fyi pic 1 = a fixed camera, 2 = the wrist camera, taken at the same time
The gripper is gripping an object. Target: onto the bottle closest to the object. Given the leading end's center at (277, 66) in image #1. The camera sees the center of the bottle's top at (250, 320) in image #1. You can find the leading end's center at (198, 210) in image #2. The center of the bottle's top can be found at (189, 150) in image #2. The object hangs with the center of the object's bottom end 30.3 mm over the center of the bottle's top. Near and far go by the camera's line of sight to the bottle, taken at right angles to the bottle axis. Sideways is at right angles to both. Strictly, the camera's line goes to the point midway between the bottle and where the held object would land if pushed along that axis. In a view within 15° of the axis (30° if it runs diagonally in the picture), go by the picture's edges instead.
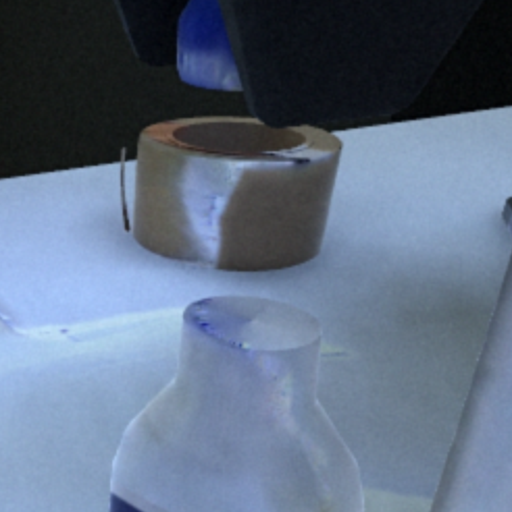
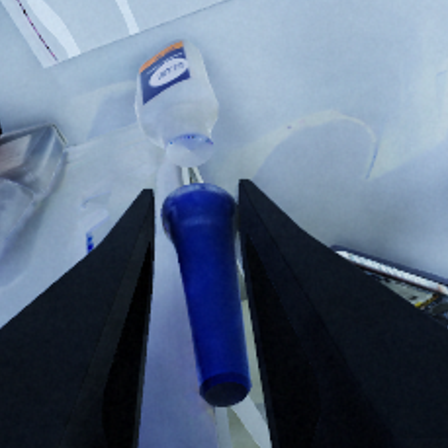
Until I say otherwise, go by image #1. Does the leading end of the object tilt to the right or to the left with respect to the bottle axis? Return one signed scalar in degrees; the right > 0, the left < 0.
5
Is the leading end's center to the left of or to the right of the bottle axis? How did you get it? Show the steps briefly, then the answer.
Leading end at (277, 66), bottle at (250, 320)
Gap along the axis ≈ 30.3 mm
Pushed straight on, it lands at (237, 323)
Its miss has a component of 12.7 px to the left
Scale that way ≈ 8.33 px/mm
Offset = 12.7 / 8.33 = 1.5 mm
So: left
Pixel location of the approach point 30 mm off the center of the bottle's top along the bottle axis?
(292, 67)
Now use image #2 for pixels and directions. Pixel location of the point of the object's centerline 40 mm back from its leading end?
(220, 348)
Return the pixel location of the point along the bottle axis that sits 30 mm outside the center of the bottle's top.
(200, 214)
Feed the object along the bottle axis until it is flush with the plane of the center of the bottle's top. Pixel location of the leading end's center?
(188, 146)
